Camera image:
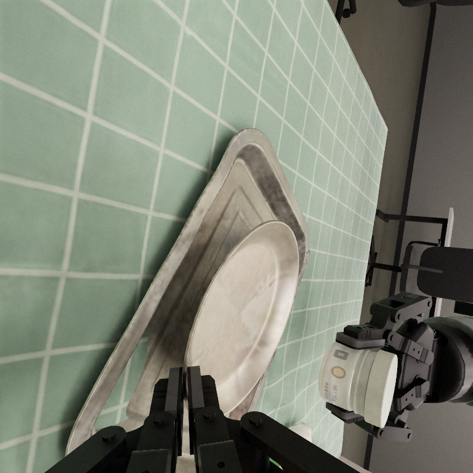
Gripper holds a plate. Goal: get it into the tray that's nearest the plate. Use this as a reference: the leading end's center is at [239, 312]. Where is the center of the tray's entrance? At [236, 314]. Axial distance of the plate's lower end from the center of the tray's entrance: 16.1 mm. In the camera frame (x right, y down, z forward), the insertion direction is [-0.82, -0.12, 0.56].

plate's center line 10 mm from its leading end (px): [251, 318]
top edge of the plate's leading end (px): [267, 241]
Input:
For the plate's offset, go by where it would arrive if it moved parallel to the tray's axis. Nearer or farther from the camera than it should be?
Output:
nearer
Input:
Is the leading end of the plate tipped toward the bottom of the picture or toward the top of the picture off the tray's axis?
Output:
up
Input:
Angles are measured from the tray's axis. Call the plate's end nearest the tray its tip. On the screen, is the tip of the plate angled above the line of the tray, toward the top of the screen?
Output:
Yes
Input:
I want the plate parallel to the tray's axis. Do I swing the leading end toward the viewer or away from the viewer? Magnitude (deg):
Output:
5.1° away
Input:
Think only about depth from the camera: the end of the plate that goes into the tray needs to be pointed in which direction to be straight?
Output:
Away from the camera
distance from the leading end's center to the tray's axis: 24 mm
